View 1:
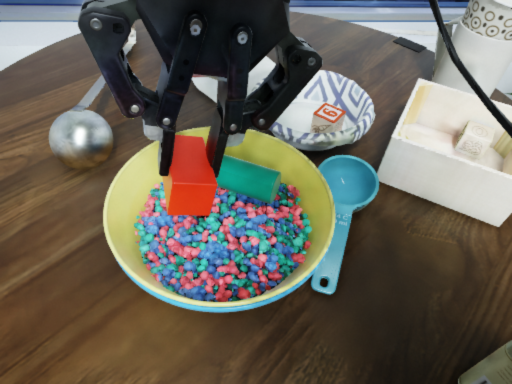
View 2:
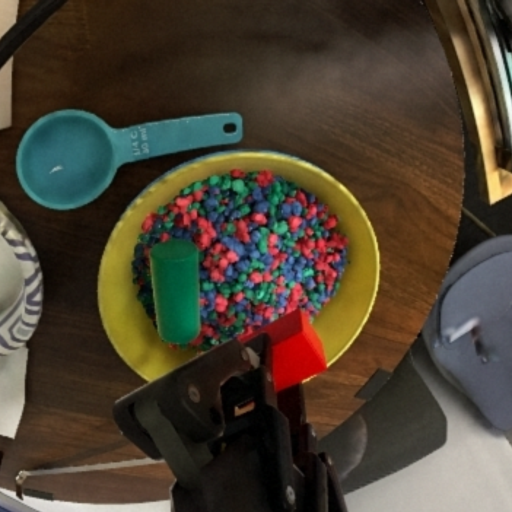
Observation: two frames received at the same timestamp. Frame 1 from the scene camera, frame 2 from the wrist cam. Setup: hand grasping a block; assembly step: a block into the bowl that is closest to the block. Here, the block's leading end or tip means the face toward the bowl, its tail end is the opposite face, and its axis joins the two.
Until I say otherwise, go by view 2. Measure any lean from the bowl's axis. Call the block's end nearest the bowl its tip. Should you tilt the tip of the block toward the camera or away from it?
toward

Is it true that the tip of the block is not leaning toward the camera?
Yes

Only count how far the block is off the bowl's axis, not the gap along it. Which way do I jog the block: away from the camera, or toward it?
toward

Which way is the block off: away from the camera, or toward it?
away

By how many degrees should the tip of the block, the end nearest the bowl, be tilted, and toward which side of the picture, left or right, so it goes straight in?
11.0° to the left

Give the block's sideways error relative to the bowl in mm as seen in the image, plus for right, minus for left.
+4.2 mm
